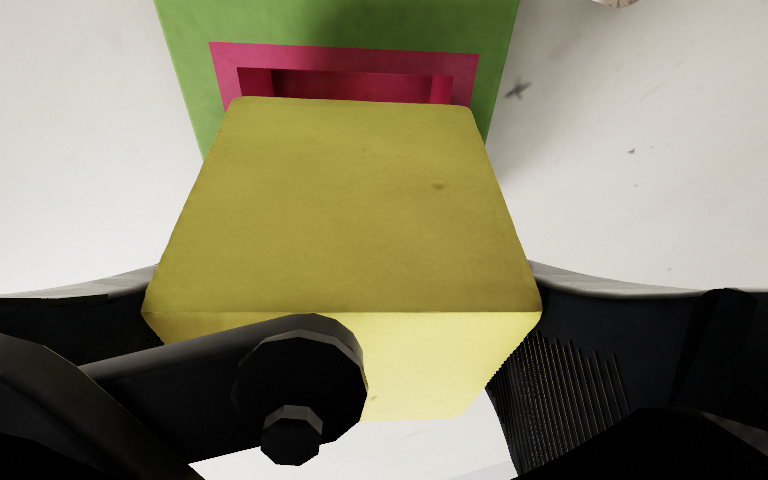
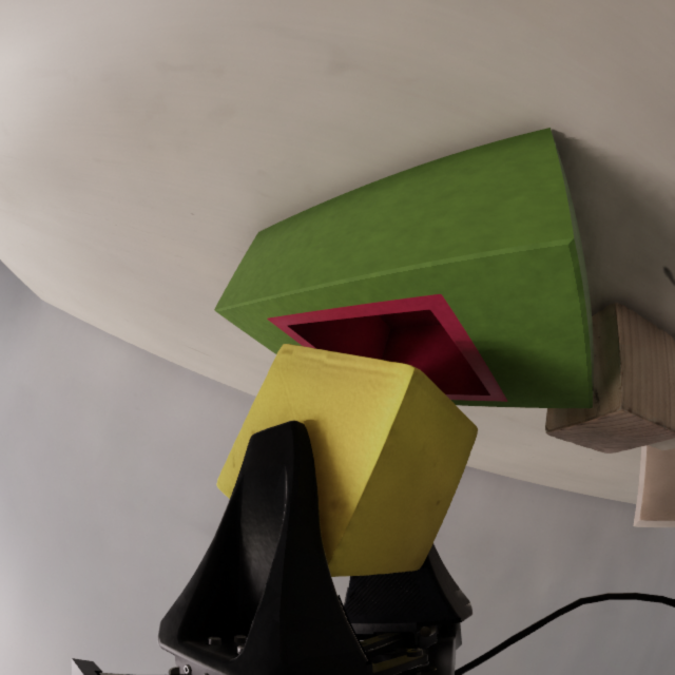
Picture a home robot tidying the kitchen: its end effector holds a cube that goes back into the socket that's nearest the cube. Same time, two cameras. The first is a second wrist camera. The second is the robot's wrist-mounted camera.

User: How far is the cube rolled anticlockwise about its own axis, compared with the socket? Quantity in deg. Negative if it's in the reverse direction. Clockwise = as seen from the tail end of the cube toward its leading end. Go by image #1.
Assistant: -1.0
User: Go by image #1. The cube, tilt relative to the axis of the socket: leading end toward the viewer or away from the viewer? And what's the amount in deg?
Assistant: 8.5° toward
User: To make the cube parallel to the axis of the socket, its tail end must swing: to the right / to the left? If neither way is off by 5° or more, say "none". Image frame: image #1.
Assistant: none
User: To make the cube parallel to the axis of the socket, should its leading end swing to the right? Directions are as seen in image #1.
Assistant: Yes
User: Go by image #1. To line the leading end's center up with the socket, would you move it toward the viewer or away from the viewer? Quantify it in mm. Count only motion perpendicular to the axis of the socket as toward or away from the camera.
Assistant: 2 mm toward
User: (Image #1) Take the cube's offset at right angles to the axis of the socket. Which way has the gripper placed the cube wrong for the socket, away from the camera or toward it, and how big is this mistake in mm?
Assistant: Away from the camera, 2 mm.
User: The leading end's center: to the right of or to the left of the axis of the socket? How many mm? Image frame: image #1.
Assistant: 2 mm right
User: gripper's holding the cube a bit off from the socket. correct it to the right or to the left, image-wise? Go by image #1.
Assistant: to the left
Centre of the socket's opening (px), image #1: (348, 168)
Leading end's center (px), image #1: (353, 189)
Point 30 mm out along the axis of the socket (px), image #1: (342, 224)
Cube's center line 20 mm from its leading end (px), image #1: (352, 237)
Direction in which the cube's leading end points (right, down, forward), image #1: [-0.05, -0.76, 0.65]
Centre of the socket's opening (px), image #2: (392, 362)
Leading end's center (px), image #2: (384, 388)
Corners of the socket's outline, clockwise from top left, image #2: (286, 325), (429, 308), (491, 395), (371, 391)
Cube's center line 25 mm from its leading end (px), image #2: (358, 449)
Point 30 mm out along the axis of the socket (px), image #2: (370, 437)
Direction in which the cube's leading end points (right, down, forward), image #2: [0.40, -0.87, 0.28]
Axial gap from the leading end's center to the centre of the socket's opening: 10 mm
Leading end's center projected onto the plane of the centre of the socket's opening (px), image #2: (391, 364)
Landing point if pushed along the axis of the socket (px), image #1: (354, 173)
